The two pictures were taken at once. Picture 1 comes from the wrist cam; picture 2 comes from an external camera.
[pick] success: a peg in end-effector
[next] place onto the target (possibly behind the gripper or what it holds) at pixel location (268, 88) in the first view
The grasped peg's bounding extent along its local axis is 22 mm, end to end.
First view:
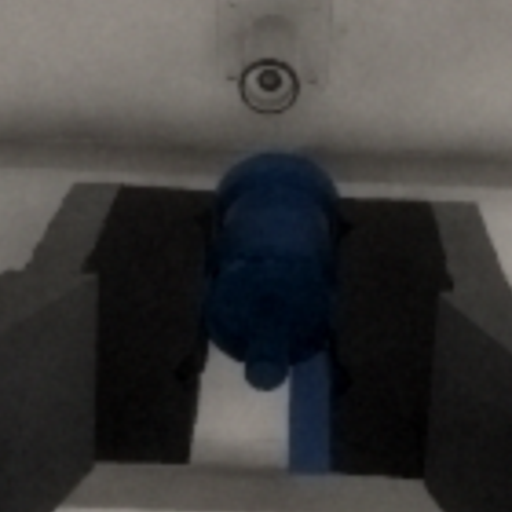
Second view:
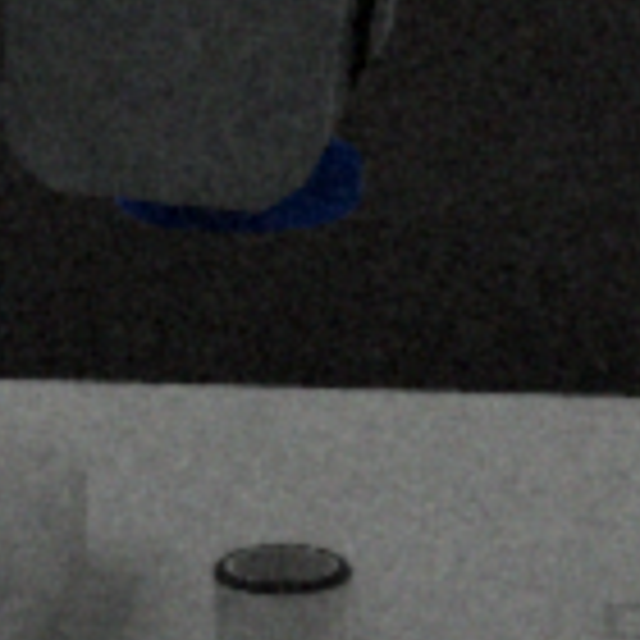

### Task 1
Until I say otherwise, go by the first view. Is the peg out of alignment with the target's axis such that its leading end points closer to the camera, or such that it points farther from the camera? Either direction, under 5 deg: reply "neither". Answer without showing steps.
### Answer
neither

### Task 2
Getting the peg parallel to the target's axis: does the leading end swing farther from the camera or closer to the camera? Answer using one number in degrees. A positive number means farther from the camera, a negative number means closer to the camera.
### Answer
0

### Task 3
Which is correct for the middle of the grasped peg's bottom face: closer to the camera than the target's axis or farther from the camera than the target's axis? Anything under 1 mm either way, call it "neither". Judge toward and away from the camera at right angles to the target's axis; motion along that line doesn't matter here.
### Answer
Farther

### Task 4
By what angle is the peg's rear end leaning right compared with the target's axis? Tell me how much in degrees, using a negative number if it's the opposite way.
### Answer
-1
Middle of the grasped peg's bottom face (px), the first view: (277, 208)
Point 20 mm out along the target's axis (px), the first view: (260, 175)
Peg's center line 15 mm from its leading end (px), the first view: (269, 310)
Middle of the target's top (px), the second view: (282, 564)
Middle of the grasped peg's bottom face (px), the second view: (239, 206)
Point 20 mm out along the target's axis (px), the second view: (281, 242)
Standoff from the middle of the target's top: 22.6 mm
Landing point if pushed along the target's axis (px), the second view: (240, 573)
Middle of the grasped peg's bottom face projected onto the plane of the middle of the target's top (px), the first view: (283, 103)
